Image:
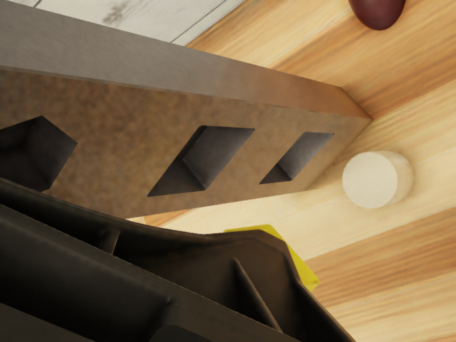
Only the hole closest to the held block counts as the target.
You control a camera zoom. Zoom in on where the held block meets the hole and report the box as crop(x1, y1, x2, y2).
crop(90, 70, 360, 340)
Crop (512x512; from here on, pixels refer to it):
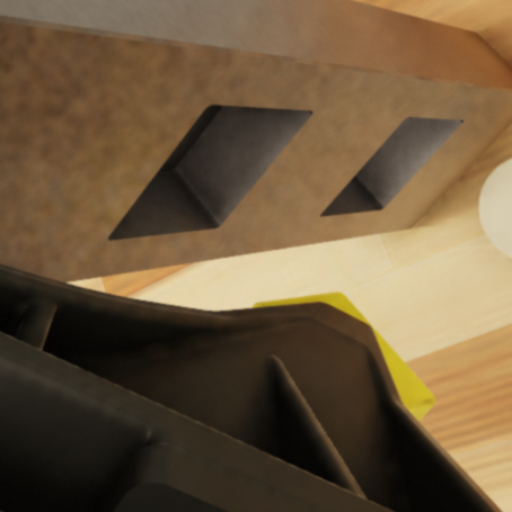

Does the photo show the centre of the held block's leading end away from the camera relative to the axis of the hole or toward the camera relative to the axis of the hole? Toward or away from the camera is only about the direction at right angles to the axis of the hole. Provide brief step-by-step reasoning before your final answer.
Leading end at (258, 345), hole at (214, 173)
Gap along the axis ≈ 29.2 mm
Pushed straight in, it lands at (175, 235)
Its miss has a component of 25.8 px away from the camera
Scale that way ≈ 2.01 px/mm
Offset = 25.8 / 2.01 = 12.8 mm
So: Away

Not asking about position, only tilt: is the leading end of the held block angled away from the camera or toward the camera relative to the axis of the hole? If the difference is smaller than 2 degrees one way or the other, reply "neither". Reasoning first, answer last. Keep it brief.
Leading end at (258, 345)
10 mm back along its center line: (288, 384)
If it were straight, that would be at (289, 386)
The difference has a component of 1.5 px toward the camera
At about 1.12 px/mm, that's 1.5 / 1.12 = 1.3 mm
Its rear end leans asin(1.3 / 10) = 7° that way, so its leading end points away from the camera
So: Away

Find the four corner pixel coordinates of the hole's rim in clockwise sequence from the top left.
(208, 104), (315, 111), (218, 228), (105, 240)

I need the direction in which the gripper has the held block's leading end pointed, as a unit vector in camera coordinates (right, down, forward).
[-0.57, -0.66, 0.49]

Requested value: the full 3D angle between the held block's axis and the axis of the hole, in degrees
8 degrees
